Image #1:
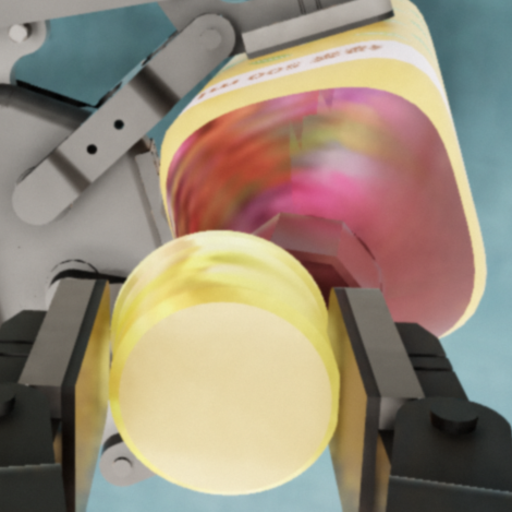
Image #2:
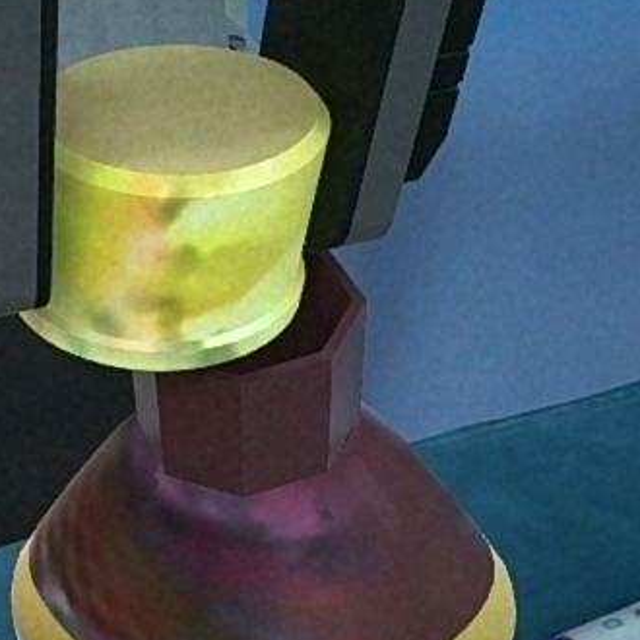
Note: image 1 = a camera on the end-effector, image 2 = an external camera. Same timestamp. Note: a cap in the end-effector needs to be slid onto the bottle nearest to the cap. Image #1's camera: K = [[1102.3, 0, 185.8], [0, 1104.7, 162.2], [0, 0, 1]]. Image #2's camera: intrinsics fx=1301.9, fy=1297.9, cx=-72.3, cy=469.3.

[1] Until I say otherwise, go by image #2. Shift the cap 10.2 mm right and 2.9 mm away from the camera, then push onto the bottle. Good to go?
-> Not yet. Tilt the cap's tail end 9° left and 4° toward the camera, pivoting on its leading end. Then make that move, and push it straight on.
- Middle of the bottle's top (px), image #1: (291, 328)
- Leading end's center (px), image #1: (220, 330)
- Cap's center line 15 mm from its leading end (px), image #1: (220, 373)
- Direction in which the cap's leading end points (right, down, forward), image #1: [0.02, -0.25, 0.97]
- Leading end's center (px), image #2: (152, 283)
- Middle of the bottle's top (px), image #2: (242, 302)
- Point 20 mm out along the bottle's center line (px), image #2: (239, 161)
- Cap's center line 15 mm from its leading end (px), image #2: (164, 169)
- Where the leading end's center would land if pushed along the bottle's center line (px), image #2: (156, 325)
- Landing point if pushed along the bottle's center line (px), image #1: (226, 315)
